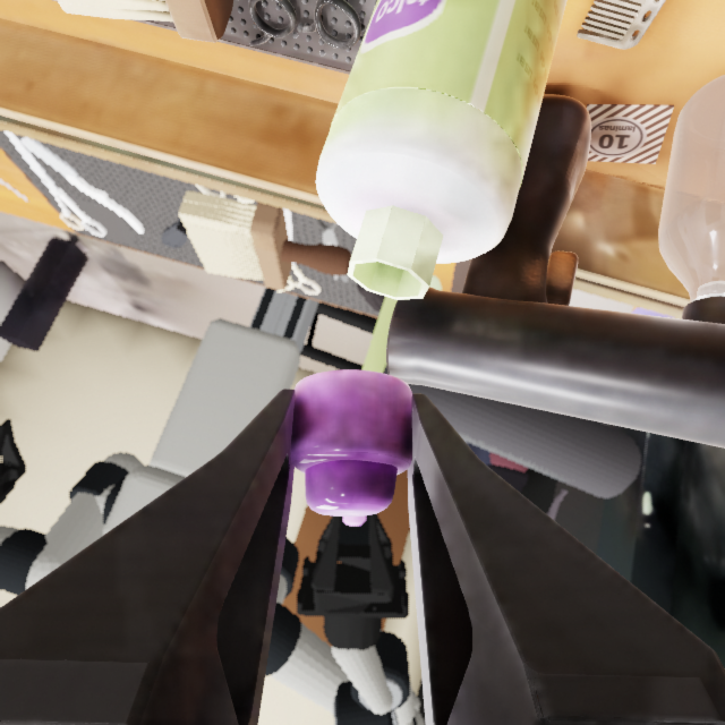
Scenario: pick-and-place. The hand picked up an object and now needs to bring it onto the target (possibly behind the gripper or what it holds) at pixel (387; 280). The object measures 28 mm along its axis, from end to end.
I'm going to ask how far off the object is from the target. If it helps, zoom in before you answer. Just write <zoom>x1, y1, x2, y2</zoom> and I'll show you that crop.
<zoom>150, 200, 560, 610</zoom>
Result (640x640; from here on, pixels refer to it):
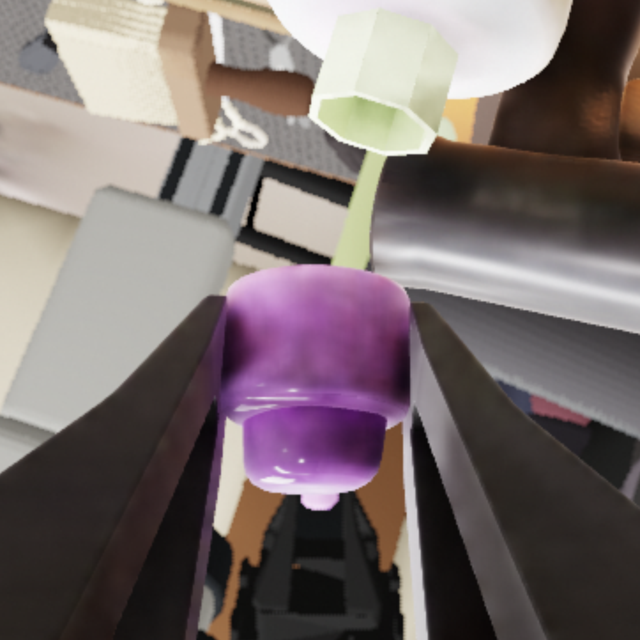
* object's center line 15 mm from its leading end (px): [315, 396]
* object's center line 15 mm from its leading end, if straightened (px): [287, 394]
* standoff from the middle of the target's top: 30.8 mm
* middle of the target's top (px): [370, 125]
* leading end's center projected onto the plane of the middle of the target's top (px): [373, 114]
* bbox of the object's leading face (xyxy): [224, 261, 409, 325]
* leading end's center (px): [317, 296]
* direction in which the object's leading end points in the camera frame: [0.01, -0.92, 0.39]

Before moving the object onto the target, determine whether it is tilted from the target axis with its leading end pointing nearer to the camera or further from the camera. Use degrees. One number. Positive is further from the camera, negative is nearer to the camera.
9

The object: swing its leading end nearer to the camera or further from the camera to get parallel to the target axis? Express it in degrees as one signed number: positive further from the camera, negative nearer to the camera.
-9

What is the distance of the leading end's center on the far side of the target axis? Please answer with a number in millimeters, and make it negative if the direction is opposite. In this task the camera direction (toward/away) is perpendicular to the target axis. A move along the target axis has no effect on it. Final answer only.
-4.4

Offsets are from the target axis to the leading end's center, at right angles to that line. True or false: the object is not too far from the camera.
True
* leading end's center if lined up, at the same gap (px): [316, 302]

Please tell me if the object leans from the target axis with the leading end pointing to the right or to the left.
left
